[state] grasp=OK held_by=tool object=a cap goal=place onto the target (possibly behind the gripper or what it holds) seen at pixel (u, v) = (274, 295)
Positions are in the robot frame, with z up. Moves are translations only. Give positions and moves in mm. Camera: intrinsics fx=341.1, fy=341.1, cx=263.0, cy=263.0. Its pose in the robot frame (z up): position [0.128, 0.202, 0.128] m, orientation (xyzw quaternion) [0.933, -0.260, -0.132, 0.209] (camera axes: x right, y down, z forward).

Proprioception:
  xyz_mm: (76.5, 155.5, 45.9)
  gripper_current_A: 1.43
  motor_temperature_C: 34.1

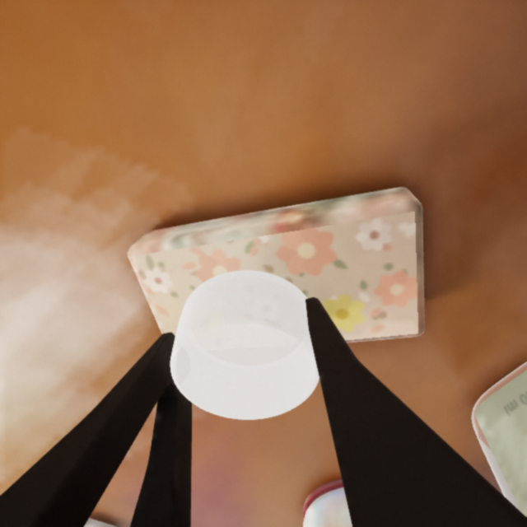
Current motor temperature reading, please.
34.1 C
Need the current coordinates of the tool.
(76.5, 155.5, 45.9)
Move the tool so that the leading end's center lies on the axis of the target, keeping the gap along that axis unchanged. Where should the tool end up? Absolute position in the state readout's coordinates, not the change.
(81.9, 151.8, 45.9)
